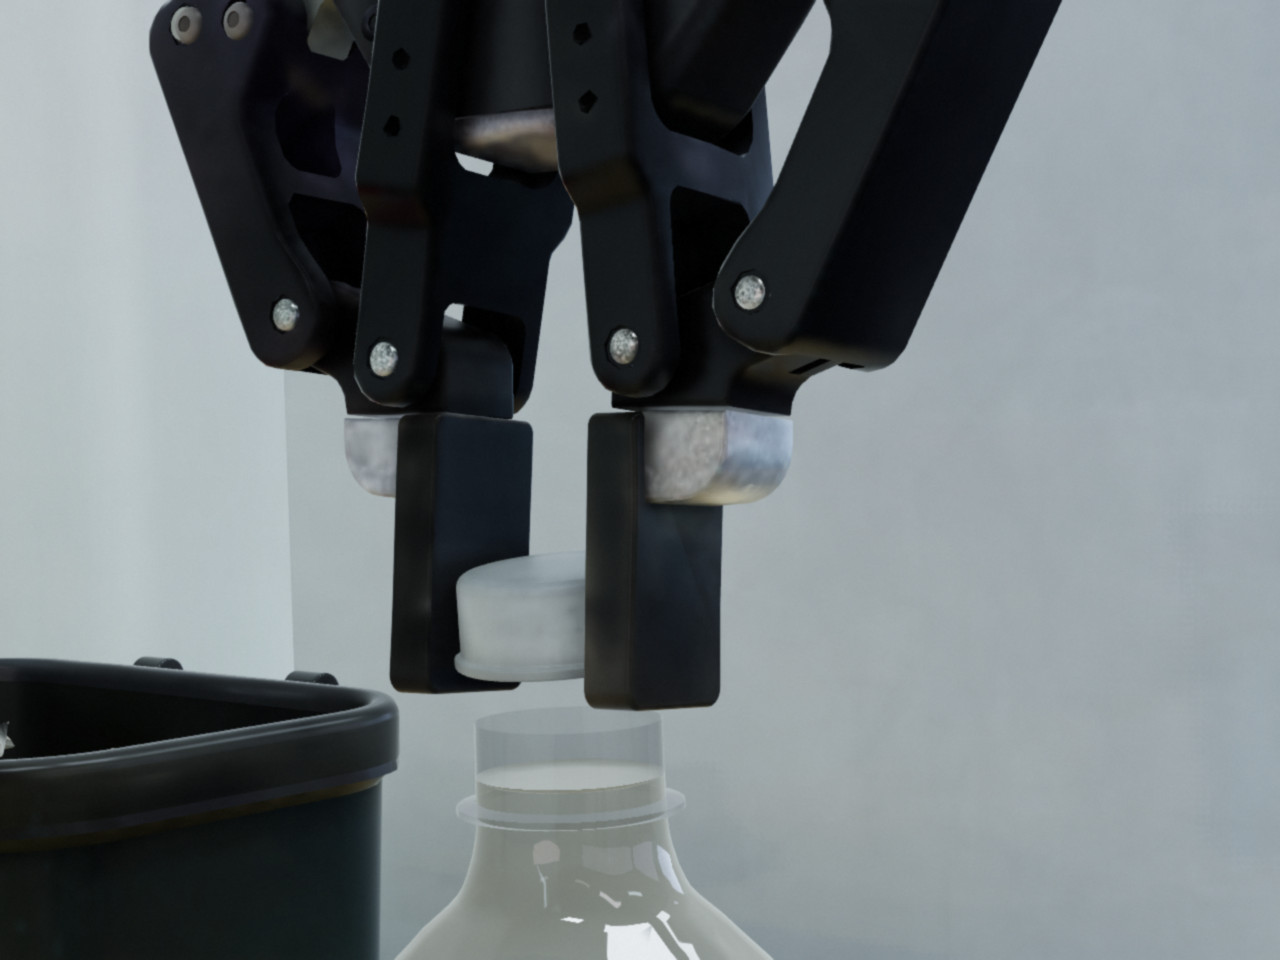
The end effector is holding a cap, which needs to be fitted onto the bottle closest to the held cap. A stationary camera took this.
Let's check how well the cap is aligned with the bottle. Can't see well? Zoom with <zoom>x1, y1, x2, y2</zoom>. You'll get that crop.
<zoom>460, 520, 790, 850</zoom>
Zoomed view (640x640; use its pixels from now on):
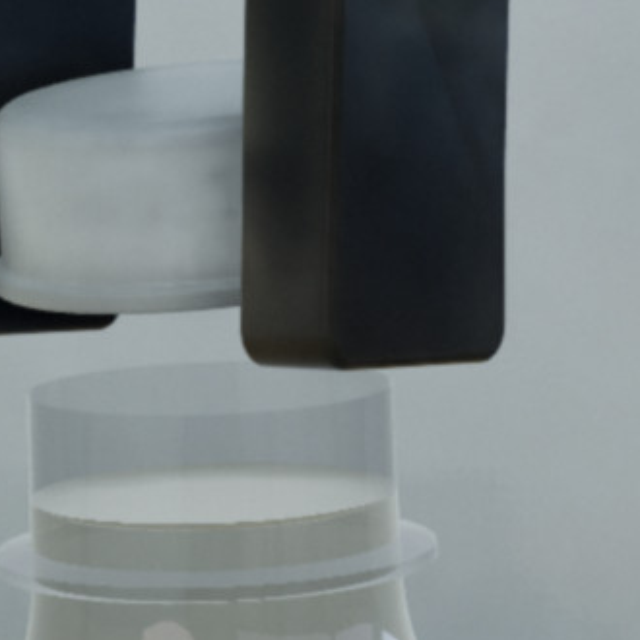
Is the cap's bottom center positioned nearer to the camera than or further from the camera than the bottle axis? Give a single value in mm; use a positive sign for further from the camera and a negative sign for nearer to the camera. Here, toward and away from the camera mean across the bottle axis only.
0.1
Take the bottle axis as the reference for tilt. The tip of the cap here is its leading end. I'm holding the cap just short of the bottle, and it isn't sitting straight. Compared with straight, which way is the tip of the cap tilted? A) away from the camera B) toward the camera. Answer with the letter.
A
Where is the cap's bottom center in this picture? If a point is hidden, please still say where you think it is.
[203, 266]
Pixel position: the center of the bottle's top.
[214, 492]
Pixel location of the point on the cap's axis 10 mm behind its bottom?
[190, 123]
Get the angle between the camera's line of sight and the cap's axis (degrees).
79
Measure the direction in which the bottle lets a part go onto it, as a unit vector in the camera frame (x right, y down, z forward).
[0.03, 1.00, 0.04]
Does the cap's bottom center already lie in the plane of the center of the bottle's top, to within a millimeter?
no
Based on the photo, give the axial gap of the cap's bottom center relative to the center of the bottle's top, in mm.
15.6
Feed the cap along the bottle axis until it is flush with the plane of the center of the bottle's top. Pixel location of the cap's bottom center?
[210, 492]
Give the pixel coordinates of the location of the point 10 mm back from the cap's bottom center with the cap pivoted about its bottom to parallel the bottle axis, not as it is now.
[198, 121]
